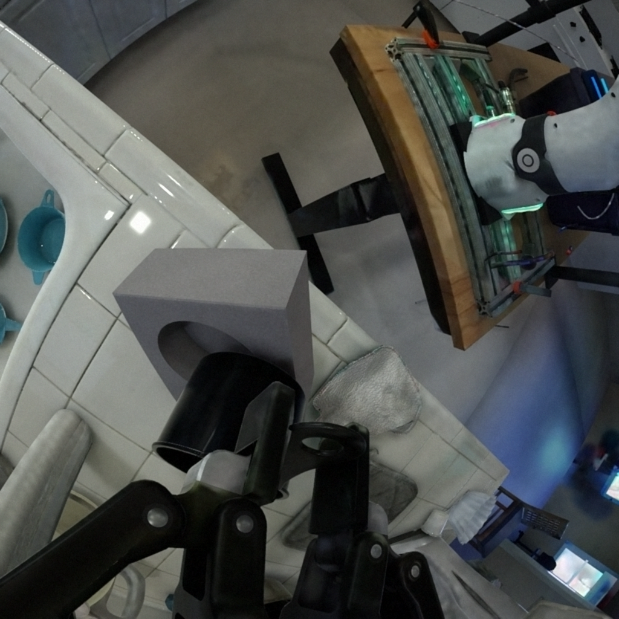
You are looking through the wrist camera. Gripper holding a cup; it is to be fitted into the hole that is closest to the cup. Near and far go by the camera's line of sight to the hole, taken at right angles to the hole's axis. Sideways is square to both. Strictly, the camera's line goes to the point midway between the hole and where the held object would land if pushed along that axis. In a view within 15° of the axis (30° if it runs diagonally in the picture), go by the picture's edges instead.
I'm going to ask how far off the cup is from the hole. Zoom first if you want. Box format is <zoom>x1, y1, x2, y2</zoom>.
<zoom>90, 230, 410, 550</zoom>
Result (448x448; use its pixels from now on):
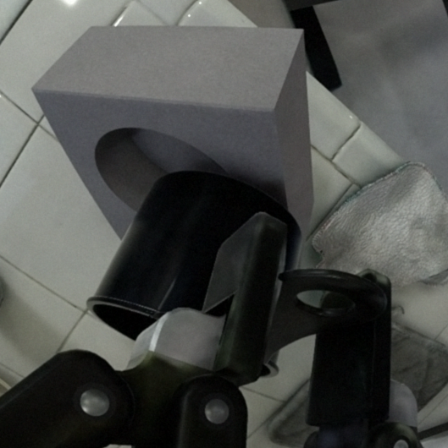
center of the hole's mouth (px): (166, 188)
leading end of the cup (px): (225, 218)
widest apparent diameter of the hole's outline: 164 px
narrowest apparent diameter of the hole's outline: 85 px
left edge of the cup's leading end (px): (154, 185)
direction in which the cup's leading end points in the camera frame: [0.20, -0.67, 0.71]
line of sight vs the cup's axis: 62°
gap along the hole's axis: 3.7 mm
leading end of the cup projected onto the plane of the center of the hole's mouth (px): (227, 211)
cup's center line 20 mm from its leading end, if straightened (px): (211, 256)

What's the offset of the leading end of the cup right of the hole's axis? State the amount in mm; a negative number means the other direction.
+29.6

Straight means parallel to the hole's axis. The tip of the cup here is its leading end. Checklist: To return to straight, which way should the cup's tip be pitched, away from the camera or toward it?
The tip should be pitched 2° away from the camera.

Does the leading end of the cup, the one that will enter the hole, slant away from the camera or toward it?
toward
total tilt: 2°
